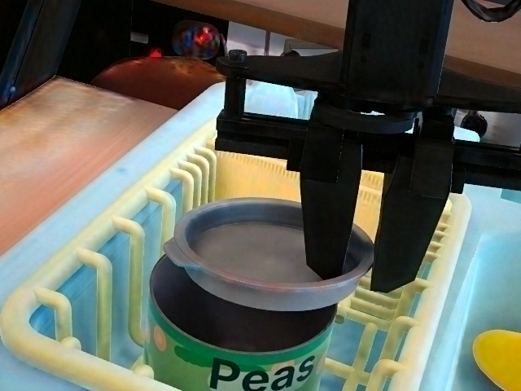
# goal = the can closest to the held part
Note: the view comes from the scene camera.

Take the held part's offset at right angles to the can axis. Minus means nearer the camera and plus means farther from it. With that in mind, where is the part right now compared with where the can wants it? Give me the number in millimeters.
+1.7 mm
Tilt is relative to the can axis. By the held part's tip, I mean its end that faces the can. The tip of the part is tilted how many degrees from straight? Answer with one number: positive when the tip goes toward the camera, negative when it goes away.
+8°
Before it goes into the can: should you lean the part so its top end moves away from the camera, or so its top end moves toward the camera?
toward
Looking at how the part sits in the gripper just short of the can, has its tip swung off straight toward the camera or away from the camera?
Its tip has swung 8° toward the camera.
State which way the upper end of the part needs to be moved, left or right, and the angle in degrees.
Right, 3 degrees
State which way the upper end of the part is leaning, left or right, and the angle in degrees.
Left, 3 degrees
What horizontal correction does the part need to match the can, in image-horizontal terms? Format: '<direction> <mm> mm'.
left 7.8 mm
